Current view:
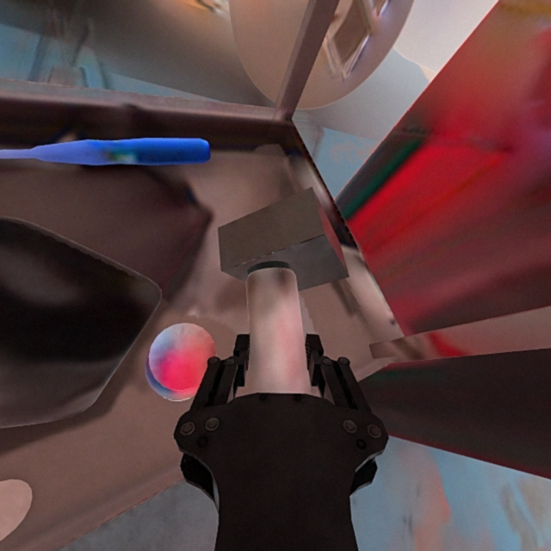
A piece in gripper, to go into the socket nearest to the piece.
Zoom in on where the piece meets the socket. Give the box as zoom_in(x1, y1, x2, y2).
zoom_in(150, 180, 390, 420)
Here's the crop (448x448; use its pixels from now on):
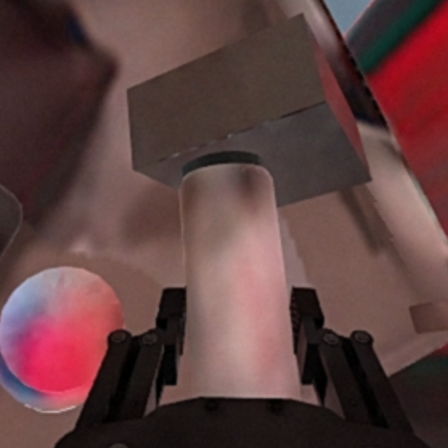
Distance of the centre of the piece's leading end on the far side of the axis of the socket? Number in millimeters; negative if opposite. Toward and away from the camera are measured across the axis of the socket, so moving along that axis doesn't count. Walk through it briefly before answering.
Leading end at (225, 177), socket at (222, 169)
Gap along the axis ≈ 12.9 mm
Pushed straight in, it lands at (221, 149)
Its miss has a component of 19.8 px to the near side
Scale that way ≈ 0.88 px/mm
Offset = 19.8 / 0.88 = 22.5 mm
=> -22.5
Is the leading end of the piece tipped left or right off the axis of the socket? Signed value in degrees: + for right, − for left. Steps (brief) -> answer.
Leading end at (225, 177)
50 mm back along its center line: (237, 300)
If it were straight, that would be at (244, 298)
The difference has a component of 7.4 px left
At about 2.61 px/mm, that's 7.4 / 2.61 = 2.8 mm
Its back end leans asin(2.8 / 50) = 3° that way, so its leading end points right
=> 3
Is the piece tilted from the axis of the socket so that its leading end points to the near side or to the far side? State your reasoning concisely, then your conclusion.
If it were straight, the piece would be seen about 69° from end-on
It's seen about 73° from end-on
Its back end leans 73 - 69 = 4° to the far side, so its leading end points to the near side
=> Near side
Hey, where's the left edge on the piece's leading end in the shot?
(181, 181)
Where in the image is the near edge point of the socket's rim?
(219, 151)
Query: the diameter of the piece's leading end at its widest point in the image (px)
88
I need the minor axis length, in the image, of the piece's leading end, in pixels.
25
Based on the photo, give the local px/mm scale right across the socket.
2.1
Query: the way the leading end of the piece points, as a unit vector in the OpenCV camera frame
[-0.10, -0.95, 0.28]
